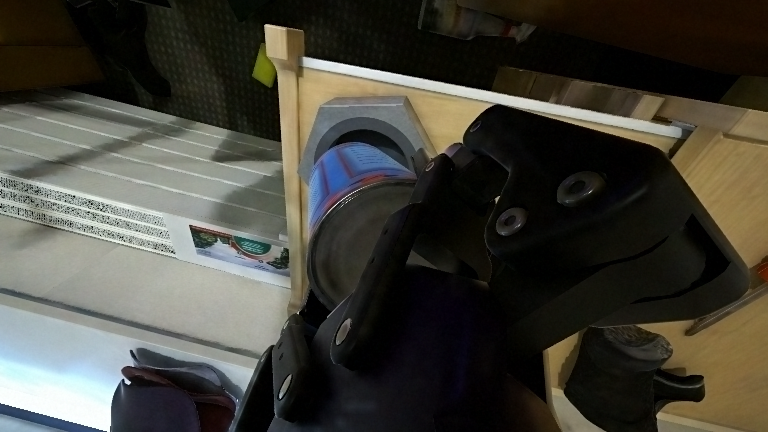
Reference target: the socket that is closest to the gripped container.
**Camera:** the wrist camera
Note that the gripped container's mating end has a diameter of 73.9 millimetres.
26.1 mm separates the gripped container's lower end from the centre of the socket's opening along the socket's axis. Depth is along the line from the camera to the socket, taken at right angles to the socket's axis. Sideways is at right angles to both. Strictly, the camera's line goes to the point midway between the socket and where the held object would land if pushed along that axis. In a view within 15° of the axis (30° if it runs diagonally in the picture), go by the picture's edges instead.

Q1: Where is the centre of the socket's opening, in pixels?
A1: (366, 173)
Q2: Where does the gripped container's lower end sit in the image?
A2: (354, 187)
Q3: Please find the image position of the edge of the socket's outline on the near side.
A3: (385, 135)
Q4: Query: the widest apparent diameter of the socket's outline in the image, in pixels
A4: 88 px
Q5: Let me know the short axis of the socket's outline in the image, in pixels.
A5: 78 px
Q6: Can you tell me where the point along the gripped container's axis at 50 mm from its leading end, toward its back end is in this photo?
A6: (366, 209)
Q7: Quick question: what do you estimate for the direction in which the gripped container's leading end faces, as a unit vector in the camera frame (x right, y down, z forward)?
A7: [-0.25, -0.39, 0.89]
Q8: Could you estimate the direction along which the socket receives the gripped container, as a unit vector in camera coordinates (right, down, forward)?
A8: [0.14, -0.53, 0.83]
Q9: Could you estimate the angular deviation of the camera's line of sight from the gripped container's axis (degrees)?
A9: 19°
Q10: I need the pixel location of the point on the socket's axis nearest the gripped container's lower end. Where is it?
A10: (360, 186)
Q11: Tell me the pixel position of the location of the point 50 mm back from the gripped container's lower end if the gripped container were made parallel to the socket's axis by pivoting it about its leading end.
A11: (337, 219)
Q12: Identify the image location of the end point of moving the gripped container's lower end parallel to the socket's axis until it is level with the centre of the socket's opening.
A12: (361, 174)
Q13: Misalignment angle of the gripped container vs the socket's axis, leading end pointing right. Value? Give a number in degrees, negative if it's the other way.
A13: -16
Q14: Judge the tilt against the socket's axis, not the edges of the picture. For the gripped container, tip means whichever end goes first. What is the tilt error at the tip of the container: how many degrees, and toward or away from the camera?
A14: 19° away from the camera
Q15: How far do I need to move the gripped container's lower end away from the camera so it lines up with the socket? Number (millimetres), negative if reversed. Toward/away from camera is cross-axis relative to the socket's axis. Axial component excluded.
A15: -3.5
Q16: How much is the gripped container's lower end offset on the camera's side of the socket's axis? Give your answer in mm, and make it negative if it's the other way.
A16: -3.5
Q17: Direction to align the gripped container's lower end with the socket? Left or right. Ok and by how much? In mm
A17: Right, 3.5 mm
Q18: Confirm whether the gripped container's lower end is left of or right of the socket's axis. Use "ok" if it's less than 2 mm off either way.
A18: Left
